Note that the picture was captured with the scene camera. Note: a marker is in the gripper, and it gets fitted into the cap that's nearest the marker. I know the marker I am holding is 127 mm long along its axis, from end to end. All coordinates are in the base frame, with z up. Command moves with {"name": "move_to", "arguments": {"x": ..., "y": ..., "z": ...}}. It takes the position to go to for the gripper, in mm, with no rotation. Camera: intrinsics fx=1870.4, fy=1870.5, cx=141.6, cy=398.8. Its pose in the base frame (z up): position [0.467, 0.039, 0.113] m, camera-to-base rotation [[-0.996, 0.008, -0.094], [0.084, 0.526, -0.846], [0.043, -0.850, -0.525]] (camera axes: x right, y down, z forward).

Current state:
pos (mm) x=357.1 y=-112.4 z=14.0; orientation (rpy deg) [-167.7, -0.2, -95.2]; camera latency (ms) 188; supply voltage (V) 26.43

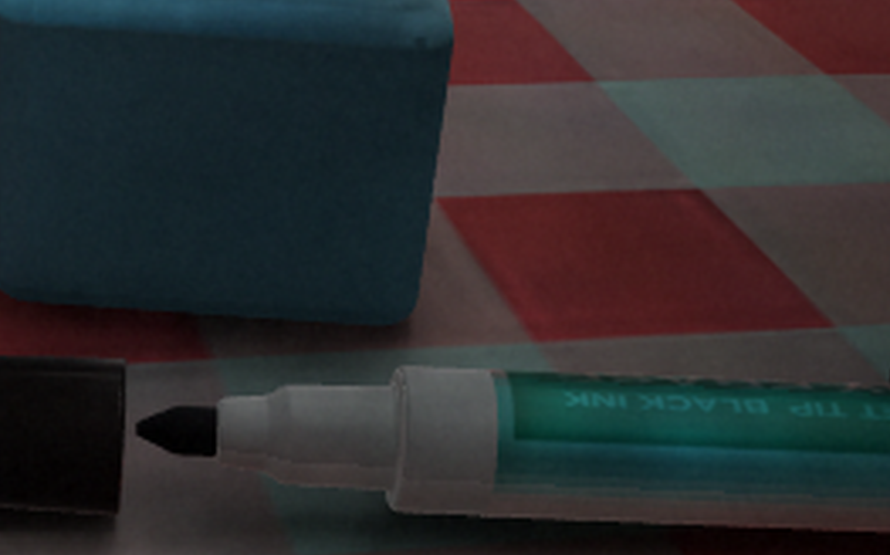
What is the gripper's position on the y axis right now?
-112.4
